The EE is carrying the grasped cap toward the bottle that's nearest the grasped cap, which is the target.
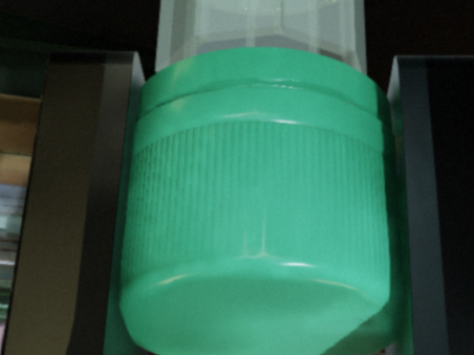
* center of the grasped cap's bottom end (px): [260, 122]
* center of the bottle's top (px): [262, 81]
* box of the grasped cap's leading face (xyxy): [129, 45, 392, 184]
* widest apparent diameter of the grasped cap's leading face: 264 px
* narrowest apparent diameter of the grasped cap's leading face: 139 px
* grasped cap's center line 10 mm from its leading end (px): [259, 220]
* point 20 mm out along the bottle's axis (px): [257, 289]
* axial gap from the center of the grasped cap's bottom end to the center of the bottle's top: 4.0 mm
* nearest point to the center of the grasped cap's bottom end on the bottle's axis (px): [261, 119]
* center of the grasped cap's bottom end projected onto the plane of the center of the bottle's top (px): [260, 84]
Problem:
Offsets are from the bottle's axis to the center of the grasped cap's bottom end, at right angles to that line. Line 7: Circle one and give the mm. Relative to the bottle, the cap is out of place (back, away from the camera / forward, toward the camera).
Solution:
Back, away from the camera, 0.7 mm
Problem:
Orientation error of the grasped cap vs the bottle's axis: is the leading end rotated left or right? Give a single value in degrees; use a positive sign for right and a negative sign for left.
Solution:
-1
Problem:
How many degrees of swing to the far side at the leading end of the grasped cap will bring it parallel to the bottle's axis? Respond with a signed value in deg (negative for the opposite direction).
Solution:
-6
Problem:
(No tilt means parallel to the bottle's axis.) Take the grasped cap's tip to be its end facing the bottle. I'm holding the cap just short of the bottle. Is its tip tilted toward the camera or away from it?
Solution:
Away from the camera.
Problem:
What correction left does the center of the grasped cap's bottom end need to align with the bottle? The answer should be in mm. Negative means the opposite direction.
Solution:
-0.1
